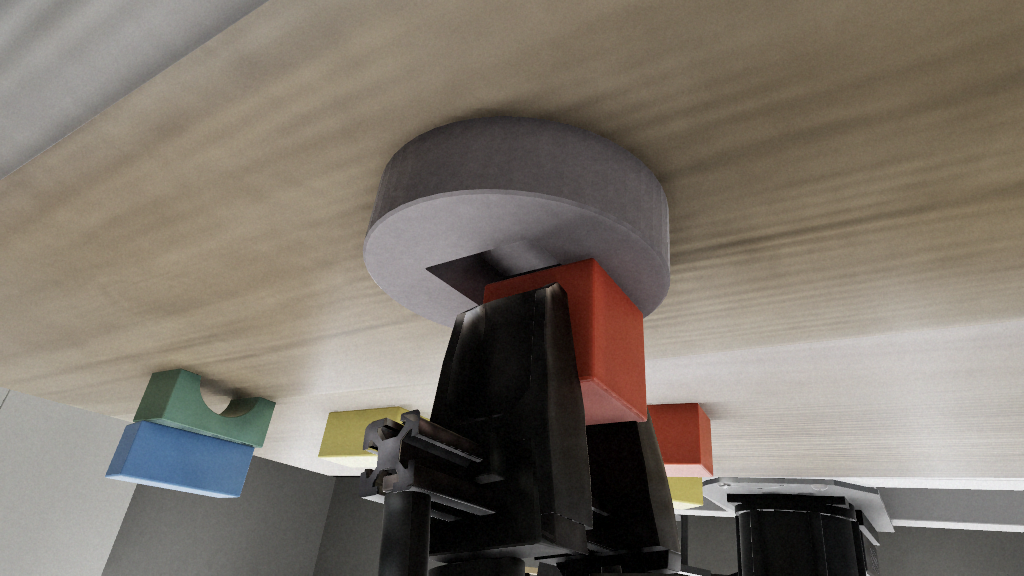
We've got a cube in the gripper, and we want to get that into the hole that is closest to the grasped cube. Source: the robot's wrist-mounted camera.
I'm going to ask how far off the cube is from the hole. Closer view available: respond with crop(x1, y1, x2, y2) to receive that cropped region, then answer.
crop(340, 30, 870, 560)
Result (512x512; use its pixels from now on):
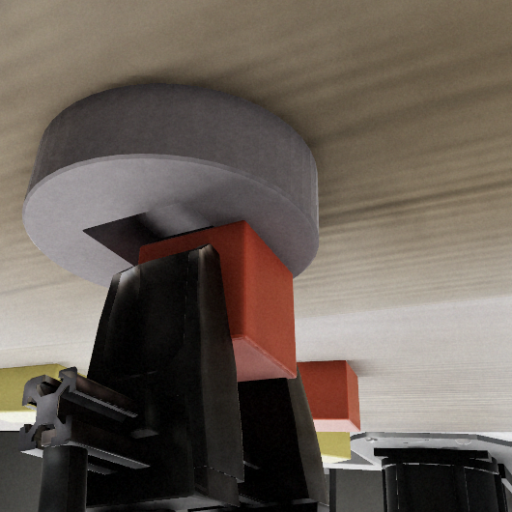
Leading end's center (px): (218, 259)
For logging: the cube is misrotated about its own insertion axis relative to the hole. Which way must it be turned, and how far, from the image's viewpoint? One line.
counterclockwise 2 degrees
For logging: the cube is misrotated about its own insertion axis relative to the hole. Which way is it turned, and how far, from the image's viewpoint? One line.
clockwise 2 degrees
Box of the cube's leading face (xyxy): [138, 217, 293, 291]
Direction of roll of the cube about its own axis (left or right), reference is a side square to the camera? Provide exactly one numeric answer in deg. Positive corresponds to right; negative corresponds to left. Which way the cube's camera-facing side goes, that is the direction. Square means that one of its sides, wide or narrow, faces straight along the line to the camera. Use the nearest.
-29
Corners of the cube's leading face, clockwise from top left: (138, 245), (244, 217), (293, 273), (197, 291)
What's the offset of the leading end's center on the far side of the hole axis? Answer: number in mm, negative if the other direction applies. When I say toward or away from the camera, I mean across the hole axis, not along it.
+3.4
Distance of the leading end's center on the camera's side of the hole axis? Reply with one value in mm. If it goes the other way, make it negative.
-3.4
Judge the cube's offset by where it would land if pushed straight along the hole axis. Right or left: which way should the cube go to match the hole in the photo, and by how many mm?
Left, 12.8 mm
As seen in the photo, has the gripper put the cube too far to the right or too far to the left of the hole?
It has put it too far to the right.
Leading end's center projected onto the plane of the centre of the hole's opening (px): (218, 257)
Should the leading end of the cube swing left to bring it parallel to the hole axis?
No
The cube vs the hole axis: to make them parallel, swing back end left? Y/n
Yes
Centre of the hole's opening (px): (168, 246)
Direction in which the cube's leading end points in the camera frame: [0.07, -0.87, 0.49]
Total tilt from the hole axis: 2 deg
